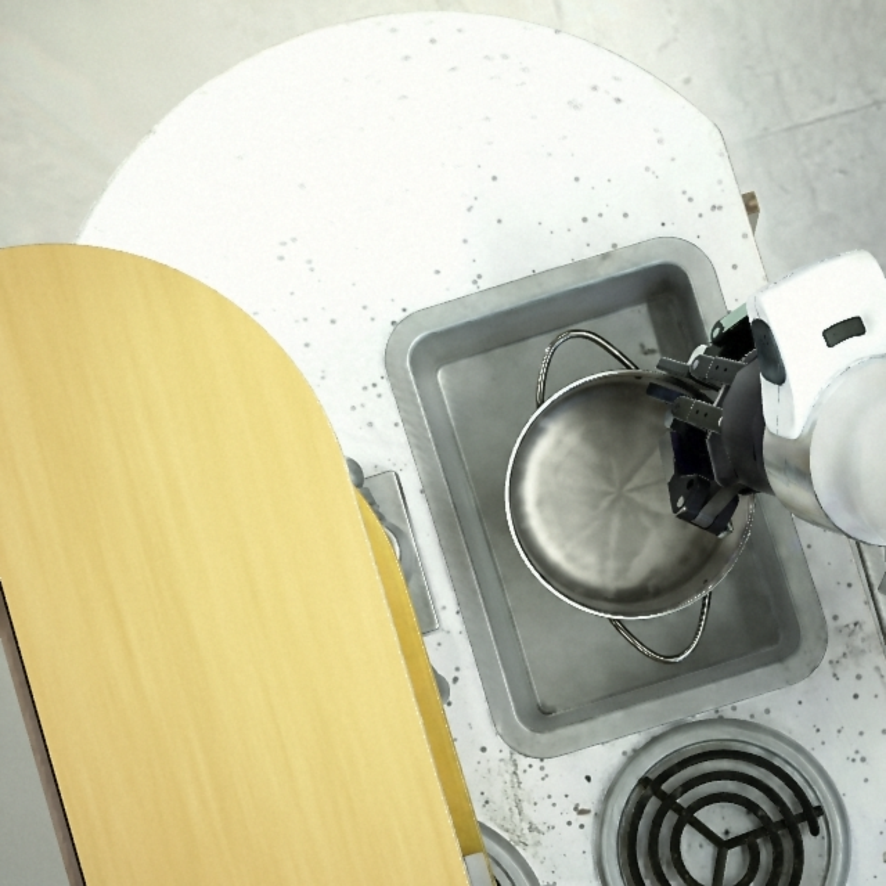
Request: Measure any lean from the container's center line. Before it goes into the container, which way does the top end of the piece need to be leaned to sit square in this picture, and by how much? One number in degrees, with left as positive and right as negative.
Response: 5°
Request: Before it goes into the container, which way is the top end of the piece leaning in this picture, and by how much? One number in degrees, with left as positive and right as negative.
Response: -5°
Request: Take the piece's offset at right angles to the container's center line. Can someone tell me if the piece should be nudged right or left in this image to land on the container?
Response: It should be nudged left.
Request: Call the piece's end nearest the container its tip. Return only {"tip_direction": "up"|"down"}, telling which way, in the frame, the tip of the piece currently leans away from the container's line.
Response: {"tip_direction": "up"}
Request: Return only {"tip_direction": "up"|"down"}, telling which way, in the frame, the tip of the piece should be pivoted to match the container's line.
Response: {"tip_direction": "down"}
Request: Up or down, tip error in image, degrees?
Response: Up 6°
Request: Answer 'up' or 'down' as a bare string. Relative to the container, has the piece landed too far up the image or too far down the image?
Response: down
